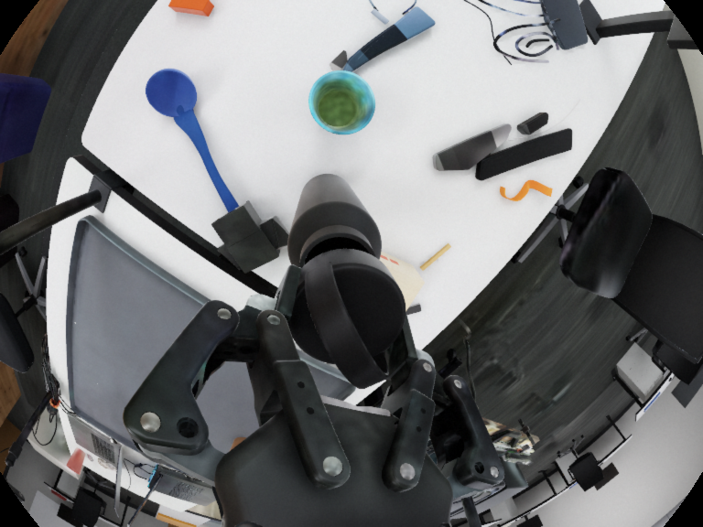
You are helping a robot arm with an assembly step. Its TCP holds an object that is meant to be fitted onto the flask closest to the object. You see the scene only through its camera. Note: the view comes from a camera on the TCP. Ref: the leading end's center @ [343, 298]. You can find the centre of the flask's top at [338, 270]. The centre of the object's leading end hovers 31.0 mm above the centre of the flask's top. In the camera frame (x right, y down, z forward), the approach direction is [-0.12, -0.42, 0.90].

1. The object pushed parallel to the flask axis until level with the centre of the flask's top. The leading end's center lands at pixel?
[339, 273]

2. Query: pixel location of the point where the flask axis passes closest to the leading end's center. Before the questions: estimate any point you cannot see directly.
[342, 295]

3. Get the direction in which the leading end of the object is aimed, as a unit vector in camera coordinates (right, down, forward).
[-0.12, -0.37, 0.92]

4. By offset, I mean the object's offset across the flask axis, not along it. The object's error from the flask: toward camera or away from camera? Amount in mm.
Away from camera, 2.6 mm.

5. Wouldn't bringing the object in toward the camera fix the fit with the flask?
Yes

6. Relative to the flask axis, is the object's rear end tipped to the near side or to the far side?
near side

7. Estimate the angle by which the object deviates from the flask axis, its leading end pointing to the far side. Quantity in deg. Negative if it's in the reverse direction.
+3

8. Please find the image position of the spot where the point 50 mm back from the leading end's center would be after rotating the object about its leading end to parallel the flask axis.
[354, 361]

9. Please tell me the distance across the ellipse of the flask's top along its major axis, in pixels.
79 px

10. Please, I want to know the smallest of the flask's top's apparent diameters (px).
70 px

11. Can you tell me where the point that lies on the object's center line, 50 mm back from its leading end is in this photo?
[355, 356]
